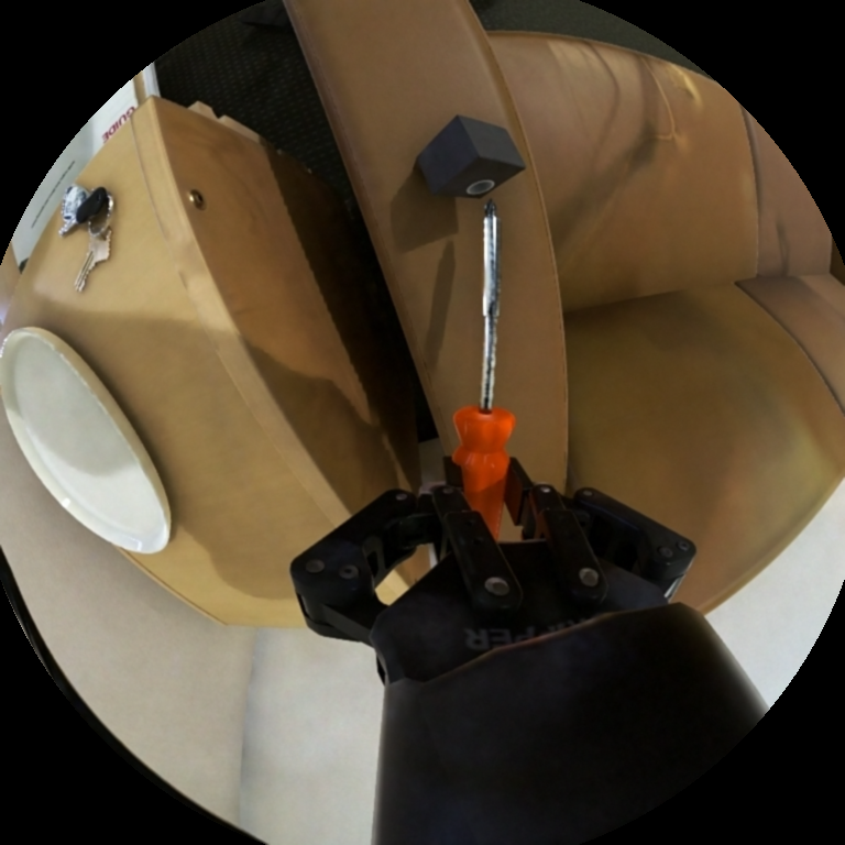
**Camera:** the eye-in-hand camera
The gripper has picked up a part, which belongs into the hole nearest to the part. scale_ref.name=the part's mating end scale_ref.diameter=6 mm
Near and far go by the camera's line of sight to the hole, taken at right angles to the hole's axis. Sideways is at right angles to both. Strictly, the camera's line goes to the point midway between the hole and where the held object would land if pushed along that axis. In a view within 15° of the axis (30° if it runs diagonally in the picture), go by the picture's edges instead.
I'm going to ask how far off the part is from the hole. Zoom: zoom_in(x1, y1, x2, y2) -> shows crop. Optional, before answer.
zoom_in(430, 160, 550, 280)
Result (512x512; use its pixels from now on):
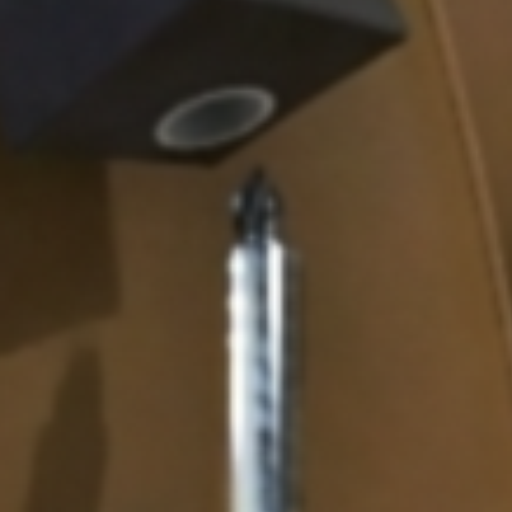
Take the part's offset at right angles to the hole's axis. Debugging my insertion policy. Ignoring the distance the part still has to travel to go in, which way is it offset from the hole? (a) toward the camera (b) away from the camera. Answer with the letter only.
b
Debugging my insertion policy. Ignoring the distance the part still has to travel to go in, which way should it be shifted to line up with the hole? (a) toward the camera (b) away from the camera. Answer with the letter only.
a
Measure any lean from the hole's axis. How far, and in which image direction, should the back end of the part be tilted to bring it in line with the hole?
20° to the right
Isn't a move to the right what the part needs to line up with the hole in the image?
No
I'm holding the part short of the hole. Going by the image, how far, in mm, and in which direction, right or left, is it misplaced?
2.3 mm, right
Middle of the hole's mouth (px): [215, 118]
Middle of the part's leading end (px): [259, 166]
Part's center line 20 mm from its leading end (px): [261, 331]
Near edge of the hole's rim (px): [206, 99]
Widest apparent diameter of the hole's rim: 102 px
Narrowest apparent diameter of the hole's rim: 40 px
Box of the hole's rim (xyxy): [165, 93, 264, 142]
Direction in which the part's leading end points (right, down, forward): [0.01, -0.94, -0.33]
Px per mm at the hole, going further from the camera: 3.7
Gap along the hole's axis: 4.1 mm
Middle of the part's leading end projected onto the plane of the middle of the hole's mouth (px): [245, 135]
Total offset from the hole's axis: 7.7 mm
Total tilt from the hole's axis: 20°
